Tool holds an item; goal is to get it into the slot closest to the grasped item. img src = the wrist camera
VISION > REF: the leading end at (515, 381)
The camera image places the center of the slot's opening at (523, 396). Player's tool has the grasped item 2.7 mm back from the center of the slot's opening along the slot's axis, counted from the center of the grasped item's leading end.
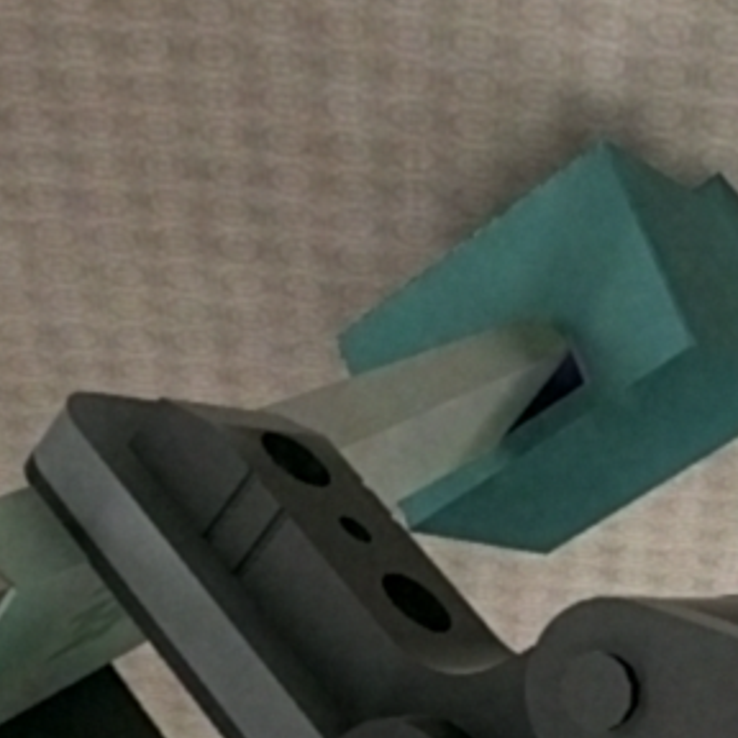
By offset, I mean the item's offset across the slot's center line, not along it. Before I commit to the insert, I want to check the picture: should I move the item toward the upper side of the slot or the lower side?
Move it toward the lower side in the picture.

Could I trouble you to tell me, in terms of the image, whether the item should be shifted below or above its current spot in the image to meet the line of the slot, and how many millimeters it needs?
Below, 1.8 mm

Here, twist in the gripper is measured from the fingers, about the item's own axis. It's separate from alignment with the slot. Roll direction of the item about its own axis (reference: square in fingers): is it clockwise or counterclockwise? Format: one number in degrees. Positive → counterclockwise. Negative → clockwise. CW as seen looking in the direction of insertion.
1

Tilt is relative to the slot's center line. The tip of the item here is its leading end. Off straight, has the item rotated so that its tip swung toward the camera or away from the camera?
Away from the camera

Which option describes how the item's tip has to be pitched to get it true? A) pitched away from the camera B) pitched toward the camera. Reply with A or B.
B

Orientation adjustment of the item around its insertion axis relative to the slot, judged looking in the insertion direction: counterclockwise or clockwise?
clockwise

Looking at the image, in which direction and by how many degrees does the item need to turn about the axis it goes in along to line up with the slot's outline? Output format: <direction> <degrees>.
clockwise 19
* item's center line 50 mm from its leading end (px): (409, 430)
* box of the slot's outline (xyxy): [463, 338, 585, 452]
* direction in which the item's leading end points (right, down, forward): [0.22, -0.28, 0.93]
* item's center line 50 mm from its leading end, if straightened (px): (308, 314)
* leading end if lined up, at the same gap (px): (514, 393)
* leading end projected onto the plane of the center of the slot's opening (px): (524, 384)
